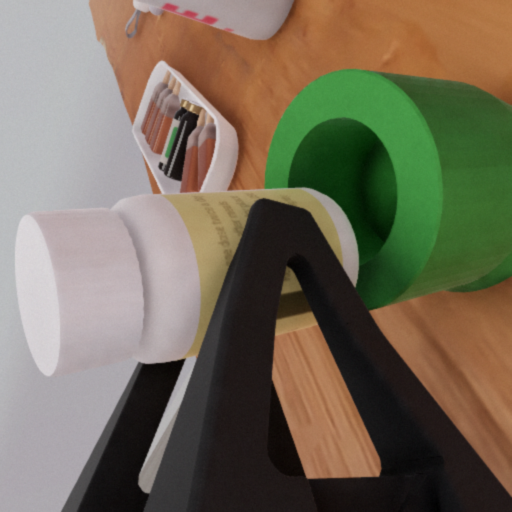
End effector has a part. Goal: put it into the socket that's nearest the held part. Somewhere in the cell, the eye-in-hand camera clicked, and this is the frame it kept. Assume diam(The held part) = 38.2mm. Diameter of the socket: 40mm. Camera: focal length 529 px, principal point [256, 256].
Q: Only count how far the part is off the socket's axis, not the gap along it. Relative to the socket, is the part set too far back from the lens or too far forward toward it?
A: Too far back from the lens, 9.9 mm.
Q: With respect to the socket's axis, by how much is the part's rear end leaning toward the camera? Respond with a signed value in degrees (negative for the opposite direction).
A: -0.6
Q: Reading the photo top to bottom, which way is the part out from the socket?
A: Toward the bottom
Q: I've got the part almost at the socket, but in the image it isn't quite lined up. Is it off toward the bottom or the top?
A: bottom
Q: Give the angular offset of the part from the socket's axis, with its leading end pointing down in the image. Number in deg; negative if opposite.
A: 1.0
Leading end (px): [314, 255]
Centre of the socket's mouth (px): [336, 194]
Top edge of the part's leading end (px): [307, 190]
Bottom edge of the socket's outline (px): [345, 269]
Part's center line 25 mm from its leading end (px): [240, 265]
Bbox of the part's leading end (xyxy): [274, 190, 362, 318]
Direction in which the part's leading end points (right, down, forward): [0.81, -0.11, 0.58]
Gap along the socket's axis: 1.5 mm
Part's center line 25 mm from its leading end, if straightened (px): [241, 267]
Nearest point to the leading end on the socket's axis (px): [332, 195]
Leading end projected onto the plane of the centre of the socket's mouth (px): [317, 254]
